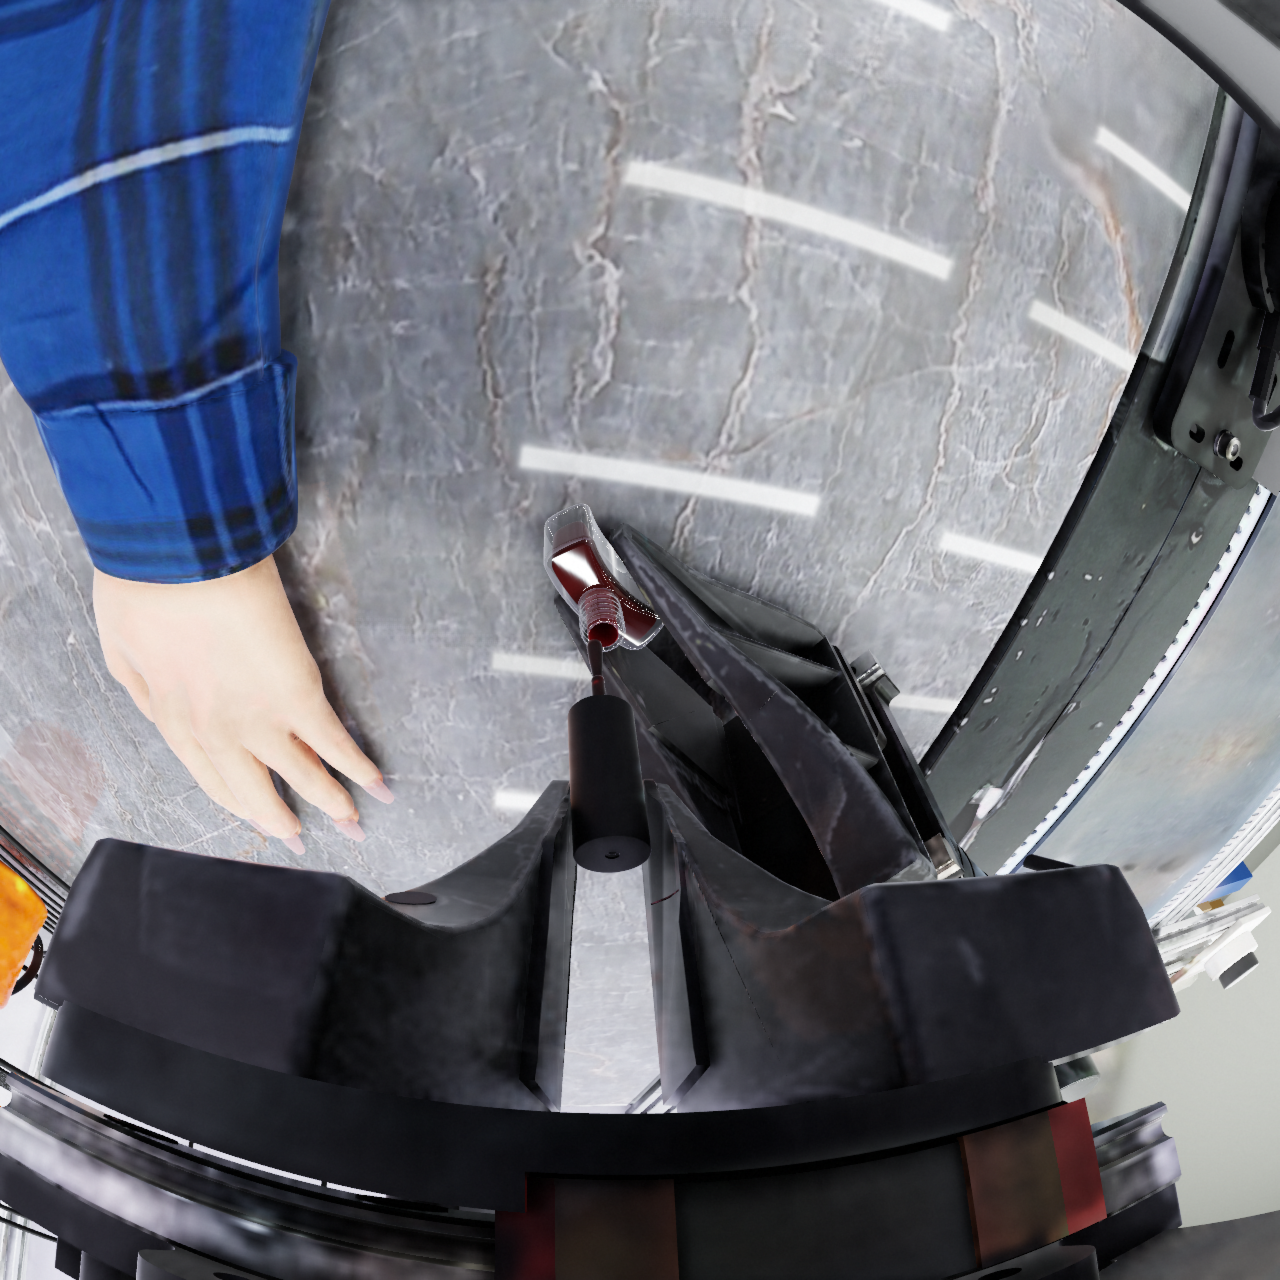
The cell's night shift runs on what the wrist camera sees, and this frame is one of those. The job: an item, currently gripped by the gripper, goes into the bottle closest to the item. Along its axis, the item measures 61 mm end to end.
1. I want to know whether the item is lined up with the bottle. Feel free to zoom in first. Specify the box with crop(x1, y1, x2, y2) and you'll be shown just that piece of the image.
crop(510, 610, 660, 760)
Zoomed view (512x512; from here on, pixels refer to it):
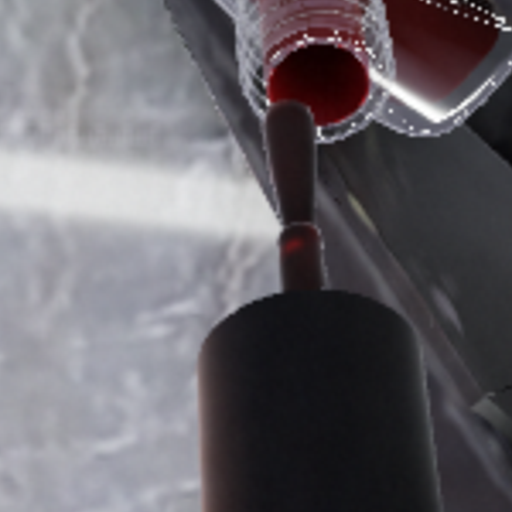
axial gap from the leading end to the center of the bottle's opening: 3 mm
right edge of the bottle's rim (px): (367, 82)
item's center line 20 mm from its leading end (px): (302, 310)
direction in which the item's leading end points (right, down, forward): [-0.10, -0.66, 0.74]
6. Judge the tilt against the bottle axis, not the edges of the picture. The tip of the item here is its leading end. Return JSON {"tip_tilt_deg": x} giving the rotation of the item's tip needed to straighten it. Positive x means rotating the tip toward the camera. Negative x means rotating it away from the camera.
{"tip_tilt_deg": -6}
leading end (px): (287, 113)
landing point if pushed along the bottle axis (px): (286, 88)
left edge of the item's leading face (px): (261, 115)
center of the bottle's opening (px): (318, 85)
